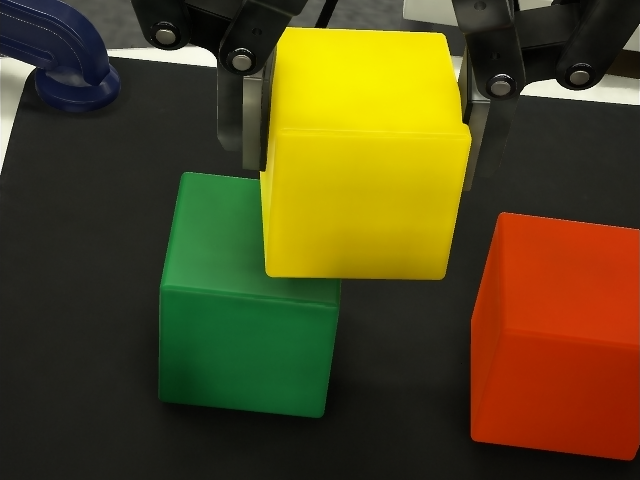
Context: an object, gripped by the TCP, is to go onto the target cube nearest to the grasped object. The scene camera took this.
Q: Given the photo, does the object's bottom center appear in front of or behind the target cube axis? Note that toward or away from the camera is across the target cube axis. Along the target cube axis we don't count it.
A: behind

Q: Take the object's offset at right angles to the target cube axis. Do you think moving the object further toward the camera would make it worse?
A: No

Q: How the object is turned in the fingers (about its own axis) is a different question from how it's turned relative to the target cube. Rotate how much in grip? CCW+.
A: -7°

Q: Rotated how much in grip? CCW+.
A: +7°

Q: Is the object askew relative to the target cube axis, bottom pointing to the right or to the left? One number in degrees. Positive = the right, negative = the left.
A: 1

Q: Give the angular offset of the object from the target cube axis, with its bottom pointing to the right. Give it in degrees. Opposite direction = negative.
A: 1

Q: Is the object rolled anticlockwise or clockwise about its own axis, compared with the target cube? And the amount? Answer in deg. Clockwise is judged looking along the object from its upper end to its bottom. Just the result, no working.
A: anticlockwise, 7°

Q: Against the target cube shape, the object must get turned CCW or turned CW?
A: CW

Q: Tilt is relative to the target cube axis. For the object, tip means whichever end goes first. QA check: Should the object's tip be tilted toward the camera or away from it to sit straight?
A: The tip should be tilted 3° away from the camera.

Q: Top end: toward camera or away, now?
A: away

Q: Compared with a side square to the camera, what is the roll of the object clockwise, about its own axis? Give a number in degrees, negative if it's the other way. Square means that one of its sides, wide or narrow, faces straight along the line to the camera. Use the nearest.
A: -10
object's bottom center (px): (348,222)
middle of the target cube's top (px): (257,235)
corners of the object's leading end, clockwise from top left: (259,166), (422,170), (445,282), (265,280)
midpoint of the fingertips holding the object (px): (356,163)
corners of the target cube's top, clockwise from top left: (181,168), (347,186), (339,307), (158,288)
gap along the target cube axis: 4 mm
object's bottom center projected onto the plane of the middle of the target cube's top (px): (346,233)
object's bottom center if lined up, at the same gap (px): (258,223)
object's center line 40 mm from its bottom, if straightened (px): (364,113)
